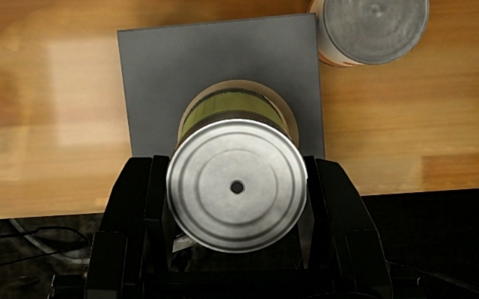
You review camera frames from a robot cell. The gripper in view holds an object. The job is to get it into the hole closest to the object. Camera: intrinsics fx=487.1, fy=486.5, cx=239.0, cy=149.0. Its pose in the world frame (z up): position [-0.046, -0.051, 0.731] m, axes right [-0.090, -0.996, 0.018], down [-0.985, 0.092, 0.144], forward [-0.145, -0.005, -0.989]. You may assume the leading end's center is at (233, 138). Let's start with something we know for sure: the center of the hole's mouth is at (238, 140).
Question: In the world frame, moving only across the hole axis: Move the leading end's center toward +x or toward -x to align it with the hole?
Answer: -x
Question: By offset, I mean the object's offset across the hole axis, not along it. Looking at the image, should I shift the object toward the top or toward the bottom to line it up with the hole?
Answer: Shift it toward the bottom of the image.
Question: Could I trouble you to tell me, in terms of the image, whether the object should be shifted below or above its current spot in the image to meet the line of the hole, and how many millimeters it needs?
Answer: Below, 2.2 mm
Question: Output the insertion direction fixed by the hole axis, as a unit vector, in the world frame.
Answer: [0.00, 0.00, -1.00]
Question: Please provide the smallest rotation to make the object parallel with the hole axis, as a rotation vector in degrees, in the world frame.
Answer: [0, 7, 0]
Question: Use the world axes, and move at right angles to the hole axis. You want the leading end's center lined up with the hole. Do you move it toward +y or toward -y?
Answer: -y
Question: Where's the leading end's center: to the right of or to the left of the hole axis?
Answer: Left
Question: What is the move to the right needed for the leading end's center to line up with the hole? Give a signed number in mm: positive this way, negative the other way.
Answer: 2.4
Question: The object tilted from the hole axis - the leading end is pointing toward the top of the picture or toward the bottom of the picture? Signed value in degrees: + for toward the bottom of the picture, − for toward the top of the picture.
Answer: -7.3
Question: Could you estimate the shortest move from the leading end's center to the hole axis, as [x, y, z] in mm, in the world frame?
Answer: [-2.4, -2.2, 0.0]
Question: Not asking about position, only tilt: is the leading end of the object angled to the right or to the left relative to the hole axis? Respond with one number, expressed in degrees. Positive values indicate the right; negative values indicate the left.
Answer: -0.8
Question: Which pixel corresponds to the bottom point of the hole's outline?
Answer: (238, 190)
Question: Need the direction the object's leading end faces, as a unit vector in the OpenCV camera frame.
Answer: [-0.03, -0.27, 0.96]
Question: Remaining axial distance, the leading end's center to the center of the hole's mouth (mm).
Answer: Can't tell exactly when looking along the axis: probably 0 to 19 mm. A look from the side would settle it.
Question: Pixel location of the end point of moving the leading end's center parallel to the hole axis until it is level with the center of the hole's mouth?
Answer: (233, 135)
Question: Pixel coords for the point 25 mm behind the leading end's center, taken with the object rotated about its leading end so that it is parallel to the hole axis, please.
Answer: (233, 146)
